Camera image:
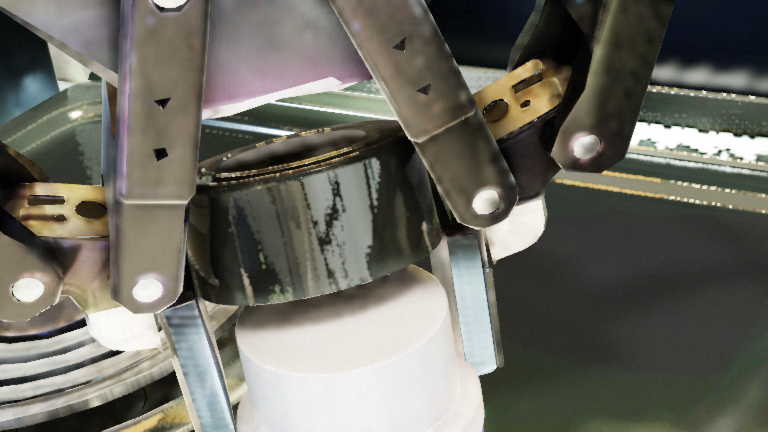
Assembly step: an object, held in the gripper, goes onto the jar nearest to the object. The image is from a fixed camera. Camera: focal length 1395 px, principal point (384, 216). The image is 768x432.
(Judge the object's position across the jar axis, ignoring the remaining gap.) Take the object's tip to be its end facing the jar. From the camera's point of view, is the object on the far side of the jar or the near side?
The far side

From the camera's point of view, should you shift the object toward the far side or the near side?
The near side

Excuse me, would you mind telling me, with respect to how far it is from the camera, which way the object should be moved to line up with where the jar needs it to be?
Nearer the camera

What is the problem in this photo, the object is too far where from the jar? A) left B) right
A

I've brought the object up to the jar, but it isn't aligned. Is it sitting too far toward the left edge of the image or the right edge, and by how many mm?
The left edge, 1.8 mm

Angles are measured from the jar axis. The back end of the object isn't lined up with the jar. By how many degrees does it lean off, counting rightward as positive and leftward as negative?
-2°

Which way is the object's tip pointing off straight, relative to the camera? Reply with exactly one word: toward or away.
toward
